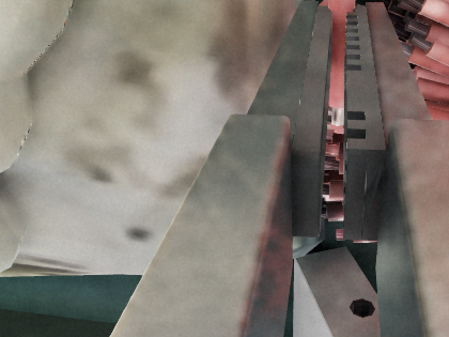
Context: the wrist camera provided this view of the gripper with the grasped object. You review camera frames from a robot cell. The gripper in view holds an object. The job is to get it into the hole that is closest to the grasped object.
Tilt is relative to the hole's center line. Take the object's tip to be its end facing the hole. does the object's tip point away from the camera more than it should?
yes

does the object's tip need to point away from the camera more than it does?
no

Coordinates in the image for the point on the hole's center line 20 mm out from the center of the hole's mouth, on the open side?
(367, 246)

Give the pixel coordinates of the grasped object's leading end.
(337, 124)

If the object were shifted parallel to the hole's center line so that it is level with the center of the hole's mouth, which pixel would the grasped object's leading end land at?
(328, 310)

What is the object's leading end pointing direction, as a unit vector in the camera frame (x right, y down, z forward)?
[-0.01, 0.87, 0.49]

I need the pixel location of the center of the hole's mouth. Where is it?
(362, 307)

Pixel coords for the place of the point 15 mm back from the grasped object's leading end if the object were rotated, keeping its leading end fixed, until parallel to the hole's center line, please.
(341, 58)

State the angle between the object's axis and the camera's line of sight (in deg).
60.3

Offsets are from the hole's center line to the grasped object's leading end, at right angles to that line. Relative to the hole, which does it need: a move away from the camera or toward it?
away

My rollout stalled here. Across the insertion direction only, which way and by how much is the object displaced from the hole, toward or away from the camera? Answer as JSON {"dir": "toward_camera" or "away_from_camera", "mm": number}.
{"dir": "toward_camera", "mm": 2}

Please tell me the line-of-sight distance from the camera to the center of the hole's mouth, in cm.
13.6 cm

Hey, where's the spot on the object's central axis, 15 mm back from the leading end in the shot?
(340, 60)

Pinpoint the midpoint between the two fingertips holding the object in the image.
(340, 33)
